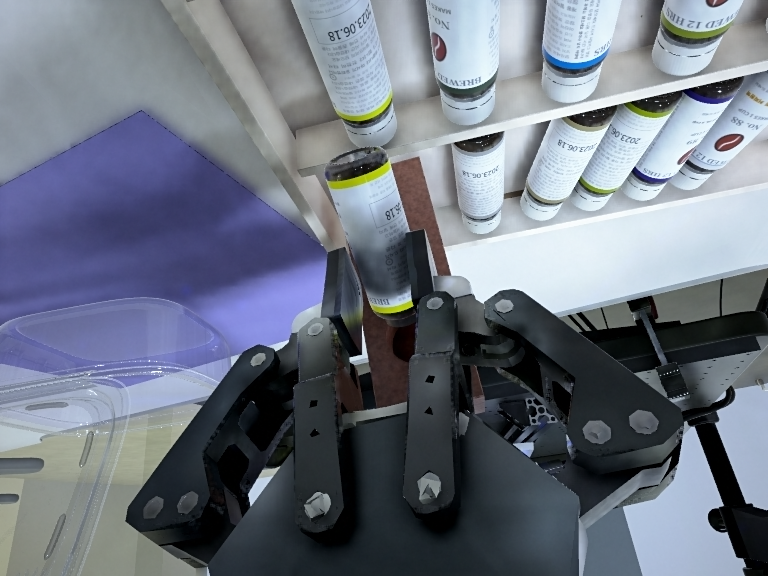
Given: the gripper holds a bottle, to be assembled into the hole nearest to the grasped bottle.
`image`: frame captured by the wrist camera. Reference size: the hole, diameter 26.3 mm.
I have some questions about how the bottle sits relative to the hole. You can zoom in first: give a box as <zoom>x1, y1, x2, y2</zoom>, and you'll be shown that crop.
<zoom>240, 110, 550, 420</zoom>
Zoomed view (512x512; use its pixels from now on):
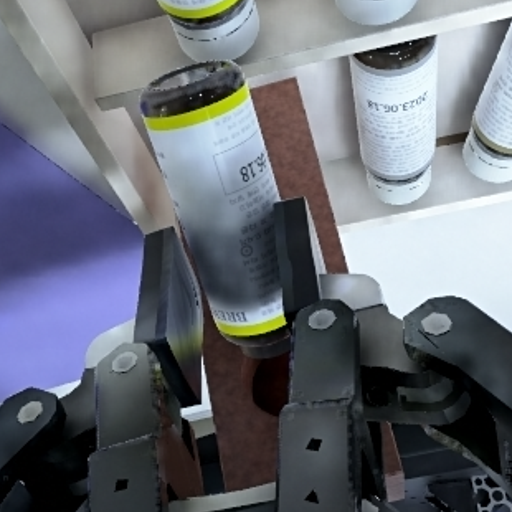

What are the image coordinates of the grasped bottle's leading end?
[271, 339]

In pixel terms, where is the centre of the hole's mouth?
[291, 368]

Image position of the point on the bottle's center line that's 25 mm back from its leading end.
[243, 253]

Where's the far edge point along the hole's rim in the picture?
[273, 325]

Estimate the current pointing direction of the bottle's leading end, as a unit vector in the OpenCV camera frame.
[0.28, 0.84, 0.46]

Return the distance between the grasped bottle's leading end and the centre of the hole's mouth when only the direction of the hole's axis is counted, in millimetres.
8.7

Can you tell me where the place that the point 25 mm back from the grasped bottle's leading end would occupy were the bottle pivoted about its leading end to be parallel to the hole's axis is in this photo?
[254, 300]

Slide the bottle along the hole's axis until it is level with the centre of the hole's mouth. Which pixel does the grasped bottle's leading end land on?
[276, 351]

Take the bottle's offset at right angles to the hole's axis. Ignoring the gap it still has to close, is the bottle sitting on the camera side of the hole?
No

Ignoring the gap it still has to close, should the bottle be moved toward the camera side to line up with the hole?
Yes

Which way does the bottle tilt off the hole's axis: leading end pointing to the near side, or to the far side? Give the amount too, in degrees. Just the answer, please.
36 deg to the near side

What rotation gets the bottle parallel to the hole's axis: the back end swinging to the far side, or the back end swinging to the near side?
Near side
